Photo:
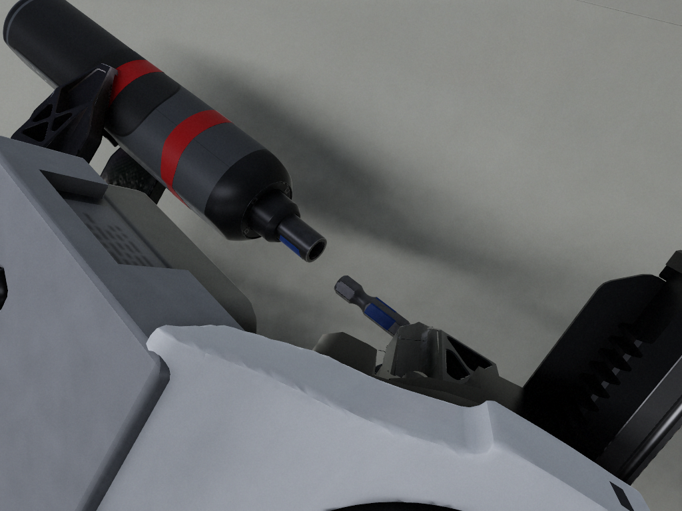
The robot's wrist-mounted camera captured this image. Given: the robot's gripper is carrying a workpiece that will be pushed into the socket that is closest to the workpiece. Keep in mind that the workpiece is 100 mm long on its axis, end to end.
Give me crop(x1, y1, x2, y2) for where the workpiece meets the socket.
crop(230, 190, 410, 370)
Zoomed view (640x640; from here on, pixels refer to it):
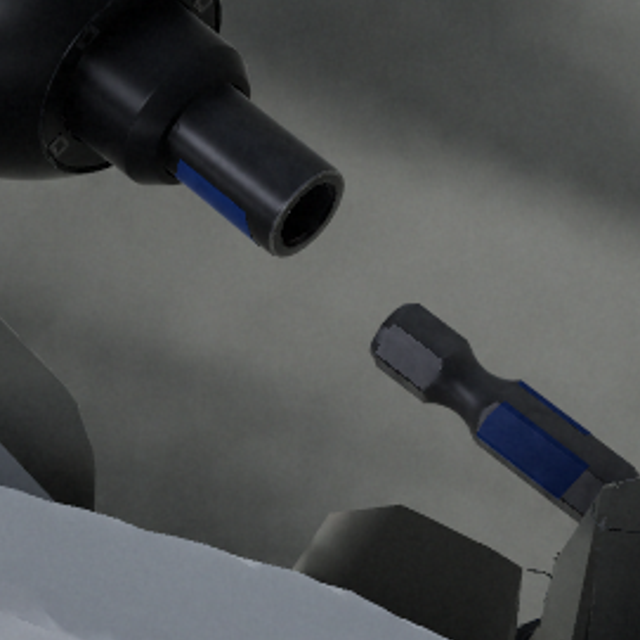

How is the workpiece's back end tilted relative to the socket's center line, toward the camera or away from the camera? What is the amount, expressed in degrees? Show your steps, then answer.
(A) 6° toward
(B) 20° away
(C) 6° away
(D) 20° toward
Leading end at (388, 327)
20 mm back along its center line: (562, 461)
If it were straight, that would be at (554, 464)
The difference has a component of 6.6 px away from the camera
At about 3.02 px/mm, that's 6.6 / 3.02 = 2.2 mm
Its back end leans asin(2.2 / 20) = 6° that way, so its leading end points toward the camera
=> C

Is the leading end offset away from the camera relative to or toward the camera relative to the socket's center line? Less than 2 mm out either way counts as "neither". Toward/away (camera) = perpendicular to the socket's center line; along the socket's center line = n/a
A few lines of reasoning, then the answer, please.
Leading end at (388, 327), socket at (308, 214)
Gap along the axis ≈ 14.7 mm
Pushed straight in, it lands at (274, 234)
Its miss has a component of 14.1 px toward the camera
Scale that way ≈ 4.49 px/mm
Offset = 14.1 / 4.49 = 3.1 mm
=> Toward

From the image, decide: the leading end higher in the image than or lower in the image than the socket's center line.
Lower
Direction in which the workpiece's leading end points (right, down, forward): [-0.77, -0.57, 0.28]
